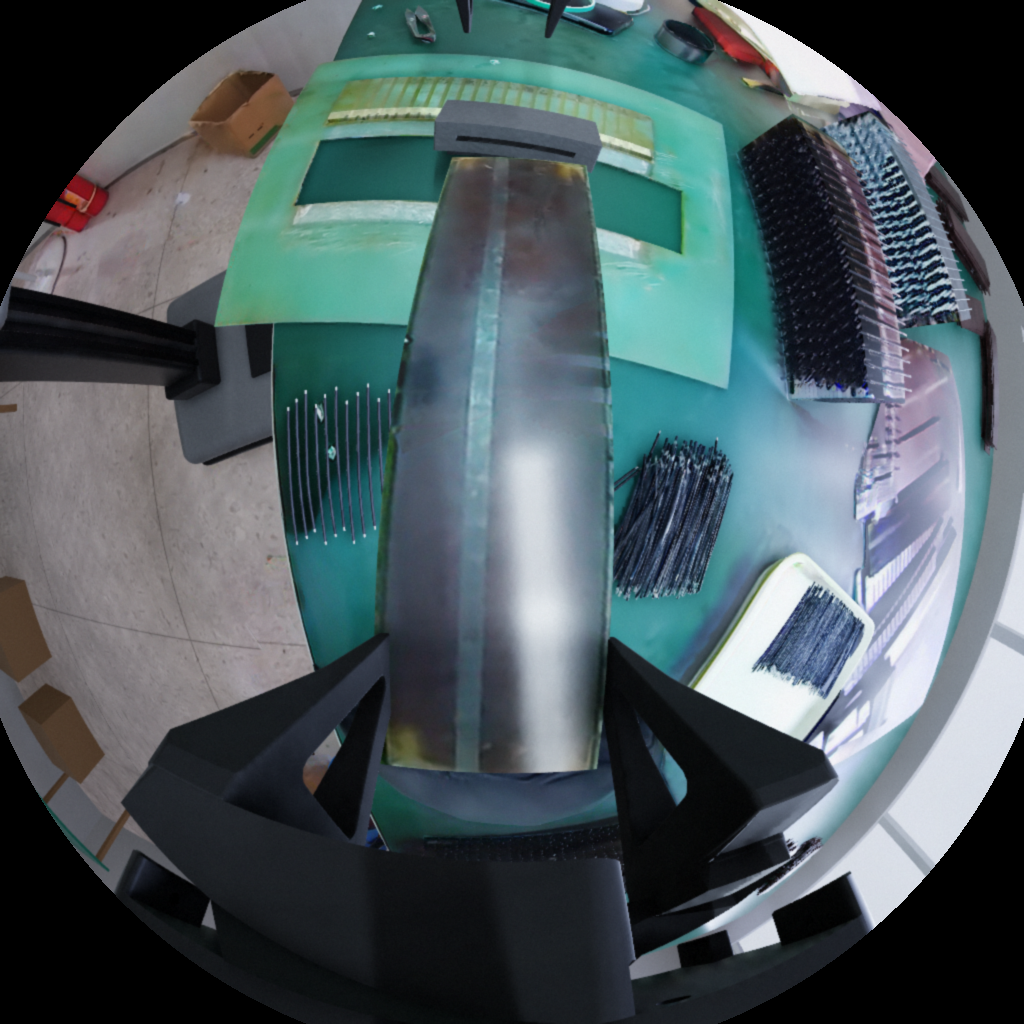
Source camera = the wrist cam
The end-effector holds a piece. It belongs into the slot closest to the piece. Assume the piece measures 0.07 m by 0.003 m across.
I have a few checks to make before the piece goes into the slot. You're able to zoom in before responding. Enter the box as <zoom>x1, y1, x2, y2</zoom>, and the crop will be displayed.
<zoom>210, 0, 810, 600</zoom>
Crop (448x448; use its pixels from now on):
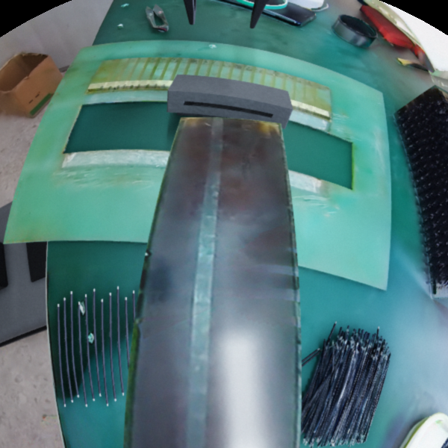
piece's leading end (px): (231, 119)
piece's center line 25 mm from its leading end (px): (229, 136)
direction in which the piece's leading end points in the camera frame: [0.04, -0.99, 0.14]
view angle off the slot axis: 25 deg
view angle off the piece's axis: 29 deg
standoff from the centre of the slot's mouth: 32.7 mm
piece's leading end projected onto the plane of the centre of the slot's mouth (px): (232, 103)
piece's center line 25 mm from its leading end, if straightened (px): (229, 135)
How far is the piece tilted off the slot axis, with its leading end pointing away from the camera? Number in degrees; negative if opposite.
-1
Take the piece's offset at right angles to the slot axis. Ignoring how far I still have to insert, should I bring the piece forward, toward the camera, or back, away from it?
I should bring it back.
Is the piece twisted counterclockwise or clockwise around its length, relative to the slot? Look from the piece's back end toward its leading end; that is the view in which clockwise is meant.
counterclockwise
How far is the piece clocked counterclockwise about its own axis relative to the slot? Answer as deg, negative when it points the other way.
6
